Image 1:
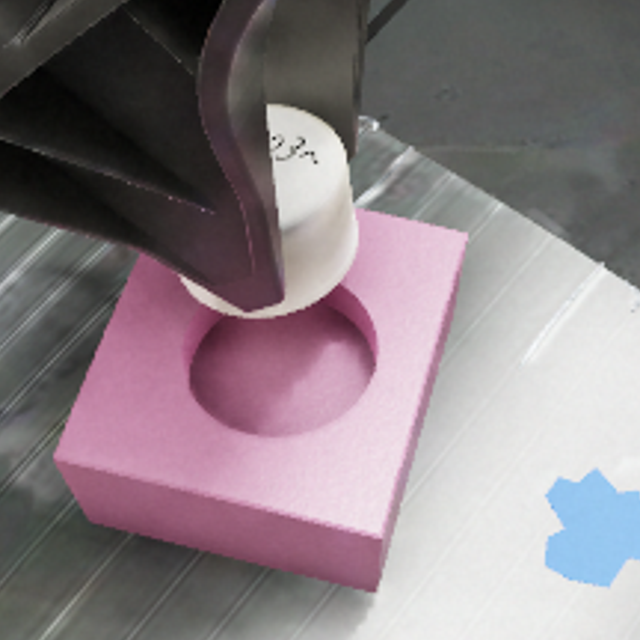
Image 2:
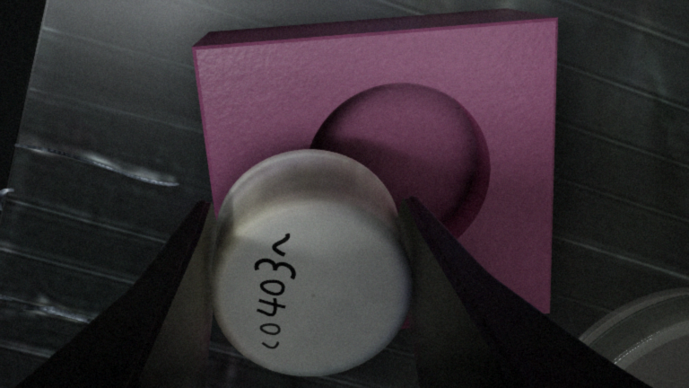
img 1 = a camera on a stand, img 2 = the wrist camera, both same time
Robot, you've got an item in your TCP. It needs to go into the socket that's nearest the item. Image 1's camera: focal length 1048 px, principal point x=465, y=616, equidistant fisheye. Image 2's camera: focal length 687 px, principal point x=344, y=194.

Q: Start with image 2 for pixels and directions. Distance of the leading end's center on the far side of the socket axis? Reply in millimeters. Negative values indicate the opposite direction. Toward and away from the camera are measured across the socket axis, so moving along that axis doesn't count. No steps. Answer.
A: 4.8
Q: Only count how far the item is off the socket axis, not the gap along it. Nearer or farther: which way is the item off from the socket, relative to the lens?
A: Farther
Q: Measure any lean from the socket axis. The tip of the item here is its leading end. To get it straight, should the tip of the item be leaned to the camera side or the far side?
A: Lean it 4° to the far side.
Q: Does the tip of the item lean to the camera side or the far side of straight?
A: It leans to the camera side, by 4°.
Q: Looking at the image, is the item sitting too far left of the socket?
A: Yes
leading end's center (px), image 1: x=266, y=243
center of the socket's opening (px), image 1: x=279, y=348
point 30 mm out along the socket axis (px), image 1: x=271, y=268
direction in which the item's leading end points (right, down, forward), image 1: [-0.03, 0.31, 0.95]
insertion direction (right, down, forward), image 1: [-0.11, 0.29, 0.95]
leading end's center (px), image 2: x=308, y=235
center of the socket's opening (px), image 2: x=398, y=176
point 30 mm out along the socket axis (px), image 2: x=423, y=222
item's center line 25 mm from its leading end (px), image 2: x=313, y=294
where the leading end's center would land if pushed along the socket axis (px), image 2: x=307, y=224
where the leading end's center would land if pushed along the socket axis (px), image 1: x=268, y=261
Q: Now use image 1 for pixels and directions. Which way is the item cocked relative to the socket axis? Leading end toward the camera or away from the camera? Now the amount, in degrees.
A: toward, 2°
